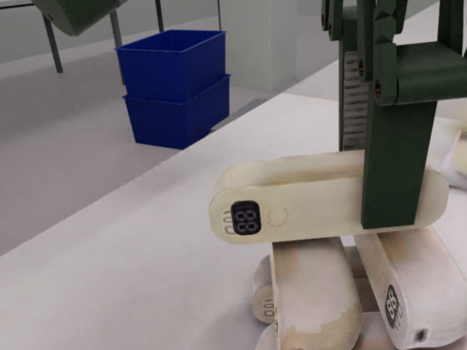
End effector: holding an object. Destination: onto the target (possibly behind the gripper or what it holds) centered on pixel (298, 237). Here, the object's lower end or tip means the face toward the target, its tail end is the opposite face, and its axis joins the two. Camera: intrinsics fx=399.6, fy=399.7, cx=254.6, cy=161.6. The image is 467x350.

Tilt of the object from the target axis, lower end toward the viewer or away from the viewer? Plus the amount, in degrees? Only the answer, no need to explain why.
1° away
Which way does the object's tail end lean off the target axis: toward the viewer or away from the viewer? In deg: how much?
1° toward
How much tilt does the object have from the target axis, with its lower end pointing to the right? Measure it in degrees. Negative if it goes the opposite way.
3
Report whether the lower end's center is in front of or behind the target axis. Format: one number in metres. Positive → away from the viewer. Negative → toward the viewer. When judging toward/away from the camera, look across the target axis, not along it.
0.0060
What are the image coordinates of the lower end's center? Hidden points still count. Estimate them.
[323, 221]
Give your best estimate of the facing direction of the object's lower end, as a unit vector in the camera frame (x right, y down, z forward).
[0.09, 0.88, 0.46]
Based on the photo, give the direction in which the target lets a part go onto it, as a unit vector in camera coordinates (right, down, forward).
[0.03, 0.89, 0.46]
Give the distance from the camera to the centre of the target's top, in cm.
21.2 cm
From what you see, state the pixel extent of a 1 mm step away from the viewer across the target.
1.2
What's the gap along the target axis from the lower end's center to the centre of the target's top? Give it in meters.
0.0073 m
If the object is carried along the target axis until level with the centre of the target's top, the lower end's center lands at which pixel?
[322, 232]
